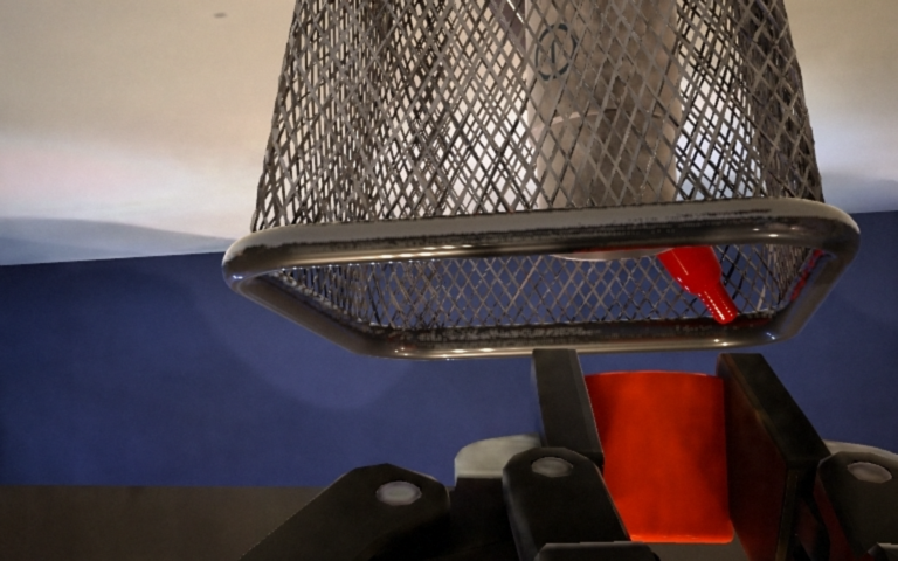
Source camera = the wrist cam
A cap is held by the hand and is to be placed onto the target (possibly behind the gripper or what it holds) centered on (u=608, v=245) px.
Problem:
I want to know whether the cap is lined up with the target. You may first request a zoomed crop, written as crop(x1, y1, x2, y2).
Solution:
crop(398, 50, 898, 550)
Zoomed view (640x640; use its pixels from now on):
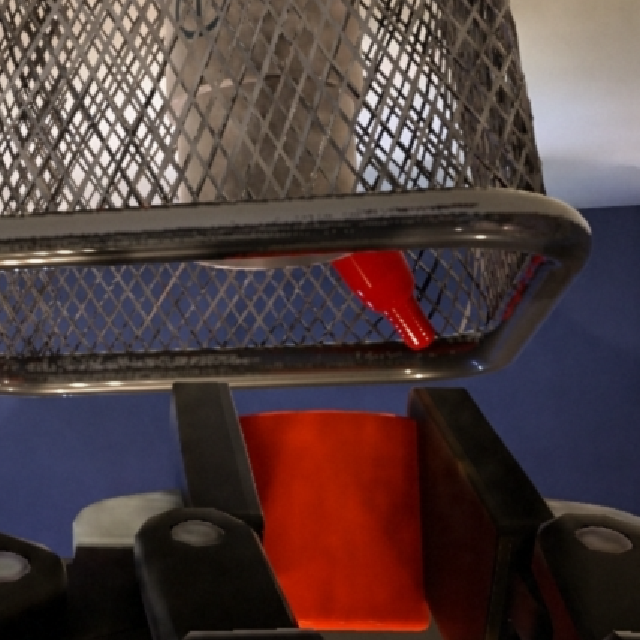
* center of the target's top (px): (269, 250)
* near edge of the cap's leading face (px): (312, 410)
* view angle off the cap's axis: 81.8°
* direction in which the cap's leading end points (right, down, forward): [0.01, -0.97, 0.24]
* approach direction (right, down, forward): [-0.01, -0.98, 0.21]
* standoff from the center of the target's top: 2.35 cm
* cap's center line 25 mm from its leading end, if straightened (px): (321, 627)
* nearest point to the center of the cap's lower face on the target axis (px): (276, 427)
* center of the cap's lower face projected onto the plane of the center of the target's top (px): (304, 249)

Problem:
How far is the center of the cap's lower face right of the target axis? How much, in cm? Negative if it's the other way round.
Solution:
0.45

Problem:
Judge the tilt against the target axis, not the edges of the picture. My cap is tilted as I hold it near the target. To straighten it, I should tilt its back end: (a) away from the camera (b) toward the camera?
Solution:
a

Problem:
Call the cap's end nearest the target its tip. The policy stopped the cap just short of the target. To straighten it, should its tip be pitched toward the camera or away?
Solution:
Its tip should be pitched toward the camera.
